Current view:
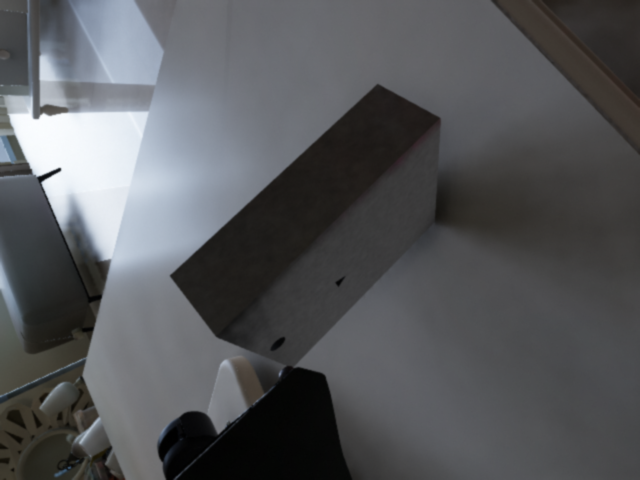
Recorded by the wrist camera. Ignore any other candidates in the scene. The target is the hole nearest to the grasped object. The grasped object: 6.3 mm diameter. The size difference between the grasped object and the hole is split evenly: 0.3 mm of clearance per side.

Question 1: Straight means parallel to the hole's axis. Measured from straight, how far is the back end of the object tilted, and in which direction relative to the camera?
7.6°, away from the camera
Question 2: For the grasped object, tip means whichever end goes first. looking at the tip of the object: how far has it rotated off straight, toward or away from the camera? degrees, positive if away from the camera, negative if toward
-7.6°
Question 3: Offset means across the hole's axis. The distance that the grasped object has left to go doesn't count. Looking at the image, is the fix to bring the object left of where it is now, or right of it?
The fix is to bring it right.
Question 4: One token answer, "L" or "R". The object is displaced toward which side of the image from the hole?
L
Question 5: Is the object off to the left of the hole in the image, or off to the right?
It's off to the left.
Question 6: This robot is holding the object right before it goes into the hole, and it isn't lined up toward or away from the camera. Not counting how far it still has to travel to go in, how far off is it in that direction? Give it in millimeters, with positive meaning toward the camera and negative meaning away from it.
+2.4 mm
